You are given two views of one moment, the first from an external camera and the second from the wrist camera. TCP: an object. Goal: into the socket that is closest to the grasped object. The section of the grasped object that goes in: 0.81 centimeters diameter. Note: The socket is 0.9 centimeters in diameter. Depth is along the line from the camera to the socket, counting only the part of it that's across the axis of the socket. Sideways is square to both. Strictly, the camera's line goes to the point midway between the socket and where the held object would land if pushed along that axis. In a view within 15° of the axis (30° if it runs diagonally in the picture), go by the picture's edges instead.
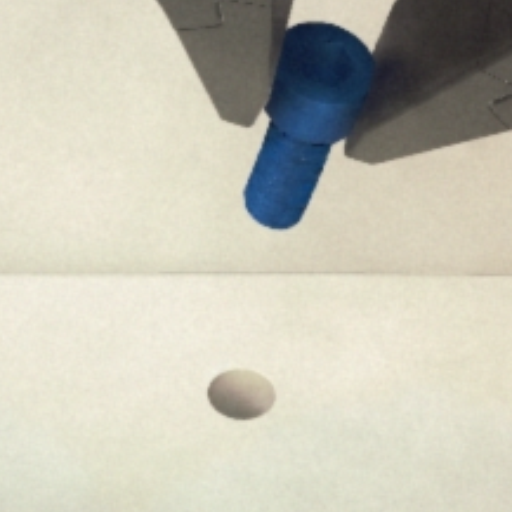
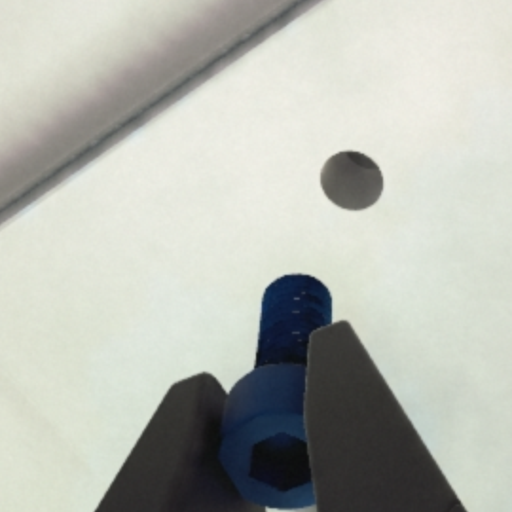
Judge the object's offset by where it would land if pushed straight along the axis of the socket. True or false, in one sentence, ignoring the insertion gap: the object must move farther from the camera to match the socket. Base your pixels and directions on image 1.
False, it must not move farther from the camera.

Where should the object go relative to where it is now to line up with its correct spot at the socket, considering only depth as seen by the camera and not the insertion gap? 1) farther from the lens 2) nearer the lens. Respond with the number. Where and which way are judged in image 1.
2

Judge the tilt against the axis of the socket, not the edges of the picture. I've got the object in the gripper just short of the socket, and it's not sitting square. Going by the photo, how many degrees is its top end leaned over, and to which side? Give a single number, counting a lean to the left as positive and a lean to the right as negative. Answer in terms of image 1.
-9°

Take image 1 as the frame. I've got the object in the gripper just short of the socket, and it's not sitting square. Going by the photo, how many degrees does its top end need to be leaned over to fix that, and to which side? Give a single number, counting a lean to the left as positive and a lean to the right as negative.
9°

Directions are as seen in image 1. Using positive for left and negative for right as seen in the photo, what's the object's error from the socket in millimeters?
-1.8 mm

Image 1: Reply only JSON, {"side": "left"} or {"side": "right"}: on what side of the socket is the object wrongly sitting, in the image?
{"side": "right"}

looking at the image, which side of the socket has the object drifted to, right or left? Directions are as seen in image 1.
right

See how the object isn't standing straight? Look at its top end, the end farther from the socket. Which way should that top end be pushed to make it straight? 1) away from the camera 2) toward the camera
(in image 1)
1

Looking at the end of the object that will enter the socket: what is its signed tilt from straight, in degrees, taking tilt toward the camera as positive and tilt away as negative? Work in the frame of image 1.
-8°

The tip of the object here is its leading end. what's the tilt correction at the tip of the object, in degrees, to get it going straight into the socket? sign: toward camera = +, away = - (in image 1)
+8°
